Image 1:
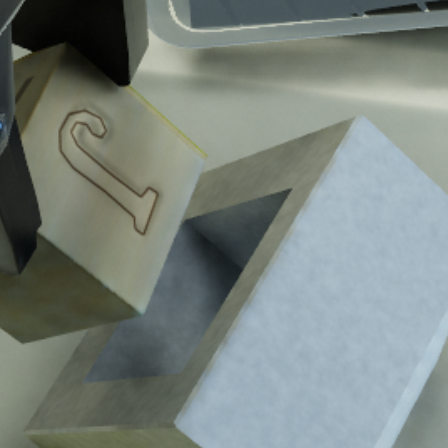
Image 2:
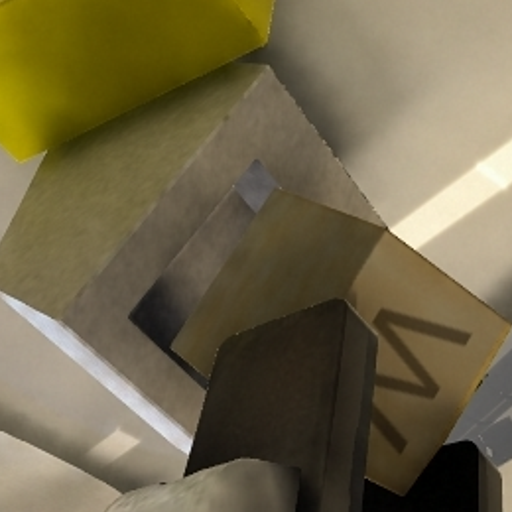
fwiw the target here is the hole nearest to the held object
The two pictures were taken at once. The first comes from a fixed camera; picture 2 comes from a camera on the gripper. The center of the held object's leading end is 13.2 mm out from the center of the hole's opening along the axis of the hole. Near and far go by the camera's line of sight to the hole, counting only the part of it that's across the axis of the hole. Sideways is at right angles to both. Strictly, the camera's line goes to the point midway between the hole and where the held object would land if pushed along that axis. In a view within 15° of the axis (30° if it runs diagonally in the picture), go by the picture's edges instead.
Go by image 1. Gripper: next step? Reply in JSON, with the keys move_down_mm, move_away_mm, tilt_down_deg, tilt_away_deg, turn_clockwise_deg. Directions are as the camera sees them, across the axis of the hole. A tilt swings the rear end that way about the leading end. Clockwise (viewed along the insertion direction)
{"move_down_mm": -2.4, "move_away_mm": 1.9, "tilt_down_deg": 1, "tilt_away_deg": 10, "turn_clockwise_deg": 12}
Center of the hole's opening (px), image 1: [183, 289]
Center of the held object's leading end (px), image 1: [114, 252]
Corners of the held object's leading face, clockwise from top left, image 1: [88, 197], [209, 154], [144, 316], [21, 347]
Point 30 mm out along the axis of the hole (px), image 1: [39, 169]
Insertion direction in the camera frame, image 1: [0.72, 0.60, 0.35]
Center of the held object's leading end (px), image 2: [288, 306]
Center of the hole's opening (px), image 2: [252, 295]
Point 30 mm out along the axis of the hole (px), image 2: [373, 338]
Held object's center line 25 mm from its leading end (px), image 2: [378, 365]
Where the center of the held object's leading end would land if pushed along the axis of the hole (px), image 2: [240, 289]
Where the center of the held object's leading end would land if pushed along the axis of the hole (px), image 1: [176, 303]
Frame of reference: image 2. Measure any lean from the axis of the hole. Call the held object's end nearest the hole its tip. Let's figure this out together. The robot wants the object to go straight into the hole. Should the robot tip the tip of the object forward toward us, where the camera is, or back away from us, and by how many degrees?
Forward toward us, 7 degrees.
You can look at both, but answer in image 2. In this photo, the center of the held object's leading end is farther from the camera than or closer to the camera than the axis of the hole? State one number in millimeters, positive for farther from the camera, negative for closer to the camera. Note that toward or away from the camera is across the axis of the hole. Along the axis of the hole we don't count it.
-3
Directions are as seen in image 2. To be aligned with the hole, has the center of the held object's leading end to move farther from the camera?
Yes
